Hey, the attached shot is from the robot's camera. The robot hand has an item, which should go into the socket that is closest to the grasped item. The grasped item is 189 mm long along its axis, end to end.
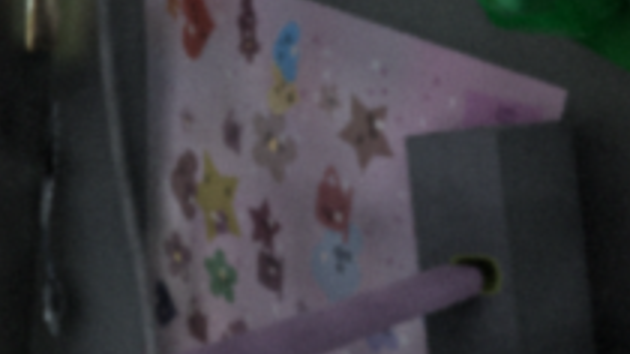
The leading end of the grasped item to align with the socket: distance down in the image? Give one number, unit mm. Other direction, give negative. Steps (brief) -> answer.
Leading end at [465, 277], socket at [474, 274]
Gap along the axis ≈ 1.9 mm
Pushed straight in, it lands at [470, 276]
Its miss has a component of 0.5 px down in the image
Scale that way ≈ 3.78 px/mm
Offset = 0.5 / 3.78 = 0.1 mm
So: -0.1
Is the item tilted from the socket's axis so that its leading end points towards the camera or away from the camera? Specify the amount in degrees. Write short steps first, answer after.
If it were straight, the item would be seen about 45° from end-on
It's seen about 40° from end-on
Its tail end leans 45 - 40 = 5° towards the camera, so its leading end points away from the camera
So: away, 5 degrees
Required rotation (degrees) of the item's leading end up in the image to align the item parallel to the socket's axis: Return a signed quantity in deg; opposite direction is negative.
-1
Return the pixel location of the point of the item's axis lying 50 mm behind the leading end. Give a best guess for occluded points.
[331, 324]
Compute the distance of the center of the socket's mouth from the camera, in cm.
26.0 cm
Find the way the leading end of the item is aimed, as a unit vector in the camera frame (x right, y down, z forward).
[0.63, -0.09, 0.77]
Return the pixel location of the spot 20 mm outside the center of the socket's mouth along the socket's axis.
[422, 290]
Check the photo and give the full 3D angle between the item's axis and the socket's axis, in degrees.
5 degrees
